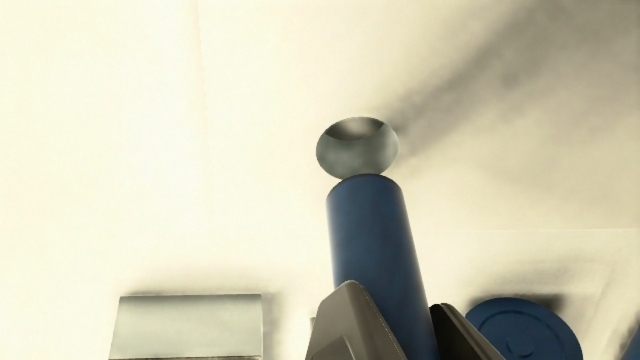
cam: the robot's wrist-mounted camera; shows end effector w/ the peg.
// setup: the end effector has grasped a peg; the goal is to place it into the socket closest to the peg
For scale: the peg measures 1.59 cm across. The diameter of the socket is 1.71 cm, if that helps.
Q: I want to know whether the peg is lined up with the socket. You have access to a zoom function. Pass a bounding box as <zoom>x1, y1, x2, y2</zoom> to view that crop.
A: <zoom>290, 50, 600, 360</zoom>
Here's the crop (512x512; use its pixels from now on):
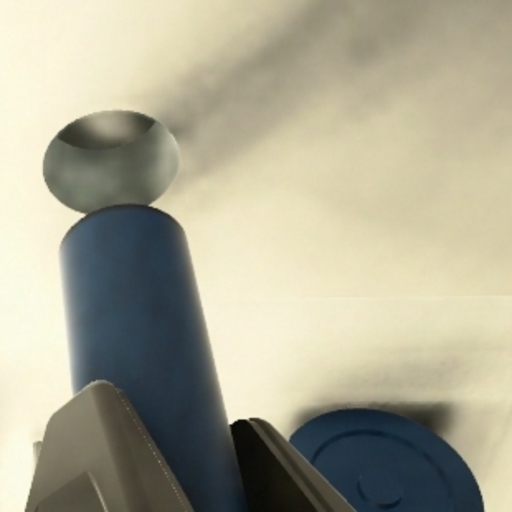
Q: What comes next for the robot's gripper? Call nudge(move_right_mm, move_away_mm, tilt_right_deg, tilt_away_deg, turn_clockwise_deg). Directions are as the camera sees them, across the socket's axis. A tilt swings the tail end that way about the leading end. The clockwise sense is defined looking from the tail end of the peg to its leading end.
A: nudge(0.2, -4.1, 0, 0, 0)
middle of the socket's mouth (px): [111, 165]
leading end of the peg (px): [122, 250]
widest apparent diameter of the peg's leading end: 130 px
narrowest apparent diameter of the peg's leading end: 94 px
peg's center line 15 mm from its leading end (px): [137, 341]
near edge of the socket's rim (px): [103, 111]
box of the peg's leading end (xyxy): [57, 201, 187, 296]
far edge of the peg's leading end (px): [129, 295]
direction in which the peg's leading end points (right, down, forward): [-0.06, -0.66, 0.75]
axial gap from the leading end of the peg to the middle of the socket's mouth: 11.3 mm
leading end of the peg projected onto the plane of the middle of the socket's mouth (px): [113, 190]
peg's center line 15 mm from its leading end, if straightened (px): [136, 342]
